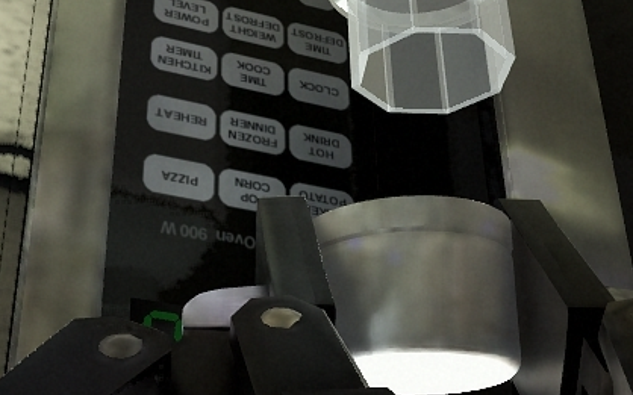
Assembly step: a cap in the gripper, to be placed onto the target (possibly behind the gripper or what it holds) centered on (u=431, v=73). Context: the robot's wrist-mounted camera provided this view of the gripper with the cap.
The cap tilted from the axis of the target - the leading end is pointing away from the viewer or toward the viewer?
toward
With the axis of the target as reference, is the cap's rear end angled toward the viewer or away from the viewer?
away
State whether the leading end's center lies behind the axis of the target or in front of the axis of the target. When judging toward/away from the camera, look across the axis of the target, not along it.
behind
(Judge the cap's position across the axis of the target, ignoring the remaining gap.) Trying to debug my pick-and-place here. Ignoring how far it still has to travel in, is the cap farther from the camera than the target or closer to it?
Farther
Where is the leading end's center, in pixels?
(403, 232)
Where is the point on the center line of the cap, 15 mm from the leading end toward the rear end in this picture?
(410, 330)
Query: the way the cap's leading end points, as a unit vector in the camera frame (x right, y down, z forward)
[0.00, -0.90, 0.44]
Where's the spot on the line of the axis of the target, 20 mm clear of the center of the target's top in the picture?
(442, 183)
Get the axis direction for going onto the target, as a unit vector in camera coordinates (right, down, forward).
[0.02, -0.85, 0.52]
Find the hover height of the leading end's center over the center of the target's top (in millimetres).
26.9
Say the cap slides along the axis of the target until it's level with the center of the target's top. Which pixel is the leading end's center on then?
(392, 82)
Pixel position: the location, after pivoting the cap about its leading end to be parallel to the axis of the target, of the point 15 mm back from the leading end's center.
(410, 327)
